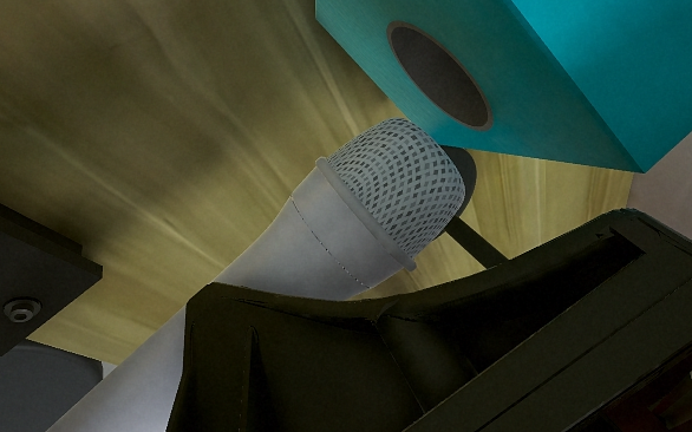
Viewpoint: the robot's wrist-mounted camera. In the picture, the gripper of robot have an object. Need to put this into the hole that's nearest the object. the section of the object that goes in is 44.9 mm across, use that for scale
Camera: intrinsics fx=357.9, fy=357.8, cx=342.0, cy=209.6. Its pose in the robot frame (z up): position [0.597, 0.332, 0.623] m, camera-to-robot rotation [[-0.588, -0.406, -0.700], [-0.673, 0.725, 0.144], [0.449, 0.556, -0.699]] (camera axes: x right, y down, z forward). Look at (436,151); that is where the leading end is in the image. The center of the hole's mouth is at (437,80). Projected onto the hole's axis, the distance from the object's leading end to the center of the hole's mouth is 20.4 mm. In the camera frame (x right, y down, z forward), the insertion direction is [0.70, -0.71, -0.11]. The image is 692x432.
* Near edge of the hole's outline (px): (452,57)
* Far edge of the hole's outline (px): (427,95)
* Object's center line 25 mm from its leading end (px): (380,198)
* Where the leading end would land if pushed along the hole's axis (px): (480,107)
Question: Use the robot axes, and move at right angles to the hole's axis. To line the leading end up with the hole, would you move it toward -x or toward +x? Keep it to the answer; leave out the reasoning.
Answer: +x
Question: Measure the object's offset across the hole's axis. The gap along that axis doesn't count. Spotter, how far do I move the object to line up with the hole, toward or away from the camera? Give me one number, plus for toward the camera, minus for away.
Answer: -11 mm
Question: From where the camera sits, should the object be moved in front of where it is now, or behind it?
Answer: behind
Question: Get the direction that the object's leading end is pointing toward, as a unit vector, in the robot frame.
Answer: [-0.12, -0.99, 0.04]
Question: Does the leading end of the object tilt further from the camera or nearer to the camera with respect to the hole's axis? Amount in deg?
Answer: 1 deg further
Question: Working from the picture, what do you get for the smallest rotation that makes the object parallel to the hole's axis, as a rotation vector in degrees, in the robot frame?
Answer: [2, 0, 4]
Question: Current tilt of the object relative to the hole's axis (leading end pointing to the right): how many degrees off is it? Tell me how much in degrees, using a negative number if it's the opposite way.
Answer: 4
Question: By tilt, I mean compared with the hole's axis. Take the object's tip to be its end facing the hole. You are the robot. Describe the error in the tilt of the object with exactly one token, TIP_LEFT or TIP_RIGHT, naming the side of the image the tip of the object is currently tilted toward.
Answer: TIP_RIGHT
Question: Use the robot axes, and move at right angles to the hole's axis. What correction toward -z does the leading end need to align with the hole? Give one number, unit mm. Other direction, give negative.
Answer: 20
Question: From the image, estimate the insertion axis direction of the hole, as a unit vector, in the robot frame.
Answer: [-0.05, -1.00, 0.00]
